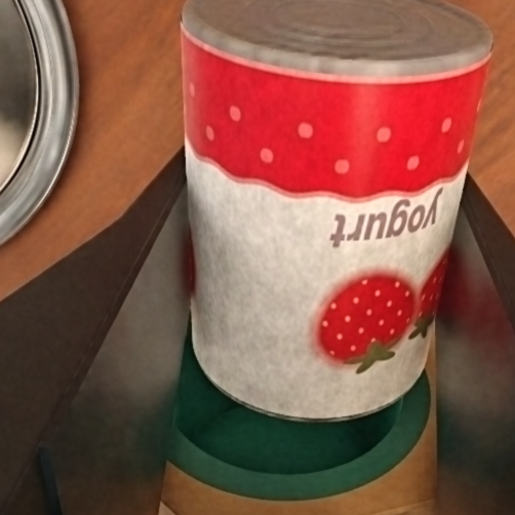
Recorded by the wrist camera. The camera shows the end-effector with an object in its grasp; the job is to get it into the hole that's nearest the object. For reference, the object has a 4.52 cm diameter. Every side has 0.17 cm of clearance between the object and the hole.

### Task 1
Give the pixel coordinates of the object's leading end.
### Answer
(310, 340)
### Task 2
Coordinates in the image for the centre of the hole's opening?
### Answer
(284, 377)
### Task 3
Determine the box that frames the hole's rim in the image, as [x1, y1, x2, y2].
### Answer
[163, 303, 402, 474]
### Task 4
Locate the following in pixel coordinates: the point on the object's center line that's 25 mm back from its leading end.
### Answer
(320, 229)
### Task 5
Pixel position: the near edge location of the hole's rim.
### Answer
(275, 474)
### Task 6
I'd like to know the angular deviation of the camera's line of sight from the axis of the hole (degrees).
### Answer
45.8
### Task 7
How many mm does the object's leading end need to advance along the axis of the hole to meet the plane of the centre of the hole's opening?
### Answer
10.8 mm
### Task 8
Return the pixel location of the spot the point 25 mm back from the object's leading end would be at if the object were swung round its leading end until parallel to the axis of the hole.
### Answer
(320, 231)
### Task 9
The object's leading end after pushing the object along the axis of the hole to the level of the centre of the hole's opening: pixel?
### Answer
(306, 380)
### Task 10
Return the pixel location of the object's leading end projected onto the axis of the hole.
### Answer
(287, 337)
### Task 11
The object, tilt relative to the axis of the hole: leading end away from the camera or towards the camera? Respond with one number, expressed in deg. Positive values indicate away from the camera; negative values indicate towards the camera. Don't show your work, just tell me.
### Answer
-1.9
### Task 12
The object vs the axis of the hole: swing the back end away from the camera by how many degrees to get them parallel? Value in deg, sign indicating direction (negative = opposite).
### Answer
-1.9
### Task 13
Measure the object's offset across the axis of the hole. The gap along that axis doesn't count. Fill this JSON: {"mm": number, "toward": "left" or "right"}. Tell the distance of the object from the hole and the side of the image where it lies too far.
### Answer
{"mm": 4.6, "toward": "right"}
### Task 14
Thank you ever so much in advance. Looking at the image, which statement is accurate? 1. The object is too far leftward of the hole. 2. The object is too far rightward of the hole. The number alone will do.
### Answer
2
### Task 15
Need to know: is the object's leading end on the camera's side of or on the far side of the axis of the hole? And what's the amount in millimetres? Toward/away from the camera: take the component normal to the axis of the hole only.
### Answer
0.1 mm to the camera's side
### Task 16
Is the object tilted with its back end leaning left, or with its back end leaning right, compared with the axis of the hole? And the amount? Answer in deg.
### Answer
0.2° left
